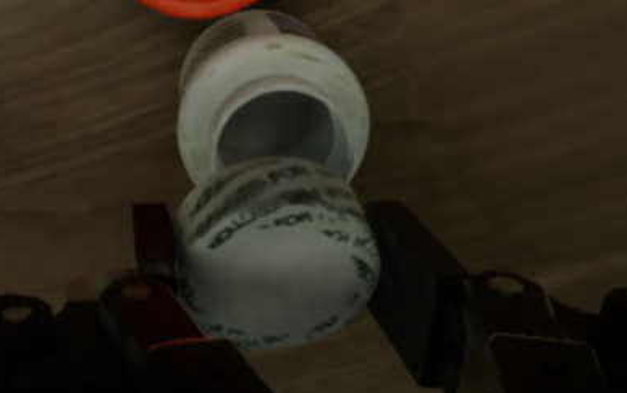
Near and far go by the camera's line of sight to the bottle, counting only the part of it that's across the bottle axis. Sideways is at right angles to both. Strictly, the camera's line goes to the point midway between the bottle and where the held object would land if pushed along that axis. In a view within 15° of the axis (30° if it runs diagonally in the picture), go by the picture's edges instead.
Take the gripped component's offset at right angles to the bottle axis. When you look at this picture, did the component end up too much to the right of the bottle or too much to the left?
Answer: left

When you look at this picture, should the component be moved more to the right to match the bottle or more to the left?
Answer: right

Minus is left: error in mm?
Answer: -8.0 mm

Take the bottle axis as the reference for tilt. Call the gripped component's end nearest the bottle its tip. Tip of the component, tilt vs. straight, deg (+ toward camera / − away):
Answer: 20°

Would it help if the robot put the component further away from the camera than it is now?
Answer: No

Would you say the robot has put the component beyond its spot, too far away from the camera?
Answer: Yes

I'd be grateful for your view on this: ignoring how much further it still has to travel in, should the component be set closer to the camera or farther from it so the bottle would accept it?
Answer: closer
